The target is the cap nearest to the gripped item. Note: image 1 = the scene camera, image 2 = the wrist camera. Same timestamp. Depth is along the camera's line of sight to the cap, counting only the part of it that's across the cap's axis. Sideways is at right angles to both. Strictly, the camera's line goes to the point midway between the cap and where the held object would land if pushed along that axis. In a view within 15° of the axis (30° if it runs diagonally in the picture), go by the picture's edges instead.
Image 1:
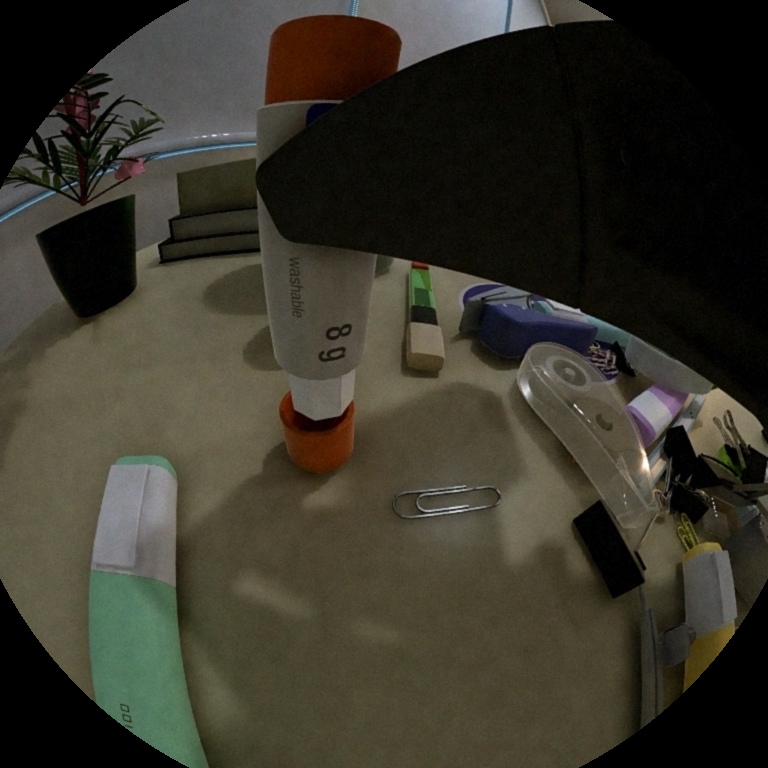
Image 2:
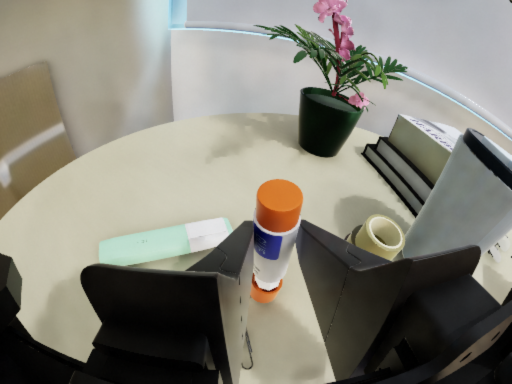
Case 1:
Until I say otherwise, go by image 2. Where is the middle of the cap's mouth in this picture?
(267, 279)
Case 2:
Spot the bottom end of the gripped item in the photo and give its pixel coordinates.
(267, 278)
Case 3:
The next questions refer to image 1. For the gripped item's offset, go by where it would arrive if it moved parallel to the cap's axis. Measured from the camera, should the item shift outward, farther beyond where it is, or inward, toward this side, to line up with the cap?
Outward
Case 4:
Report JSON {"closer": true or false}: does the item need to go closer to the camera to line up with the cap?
{"closer": false}
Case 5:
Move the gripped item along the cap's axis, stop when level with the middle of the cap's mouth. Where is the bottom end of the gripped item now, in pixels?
(322, 409)
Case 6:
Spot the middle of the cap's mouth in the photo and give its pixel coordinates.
(316, 406)
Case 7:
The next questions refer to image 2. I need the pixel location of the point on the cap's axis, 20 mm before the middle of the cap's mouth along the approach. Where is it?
(272, 265)
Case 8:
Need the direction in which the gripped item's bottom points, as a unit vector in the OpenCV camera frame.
[-0.02, 0.71, 0.70]
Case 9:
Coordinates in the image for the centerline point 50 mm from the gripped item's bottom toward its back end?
(274, 235)
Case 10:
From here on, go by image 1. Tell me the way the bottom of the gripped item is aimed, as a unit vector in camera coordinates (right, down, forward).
[-0.13, 0.66, 0.74]
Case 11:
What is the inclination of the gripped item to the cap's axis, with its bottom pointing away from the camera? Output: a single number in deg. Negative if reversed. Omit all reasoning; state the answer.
+6
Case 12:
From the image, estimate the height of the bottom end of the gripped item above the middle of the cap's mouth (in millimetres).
6 mm
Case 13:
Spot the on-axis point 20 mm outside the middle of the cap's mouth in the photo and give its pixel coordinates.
(312, 347)
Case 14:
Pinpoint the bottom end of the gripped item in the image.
(321, 394)
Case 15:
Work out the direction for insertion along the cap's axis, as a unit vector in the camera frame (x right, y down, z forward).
[-0.10, 0.74, 0.66]
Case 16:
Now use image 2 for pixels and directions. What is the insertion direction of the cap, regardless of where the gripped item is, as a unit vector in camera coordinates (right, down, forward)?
[-0.13, 0.73, 0.67]
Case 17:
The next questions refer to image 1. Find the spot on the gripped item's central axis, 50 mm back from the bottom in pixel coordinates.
(321, 193)
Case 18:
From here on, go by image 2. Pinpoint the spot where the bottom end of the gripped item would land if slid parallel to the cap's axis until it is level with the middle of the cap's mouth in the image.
(266, 282)
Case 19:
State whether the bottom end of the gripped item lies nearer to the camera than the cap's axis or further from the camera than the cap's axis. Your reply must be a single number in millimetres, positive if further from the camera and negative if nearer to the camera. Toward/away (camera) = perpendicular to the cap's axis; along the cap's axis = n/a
-2
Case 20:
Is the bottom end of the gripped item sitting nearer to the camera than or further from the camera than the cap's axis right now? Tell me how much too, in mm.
nearer, 2 mm
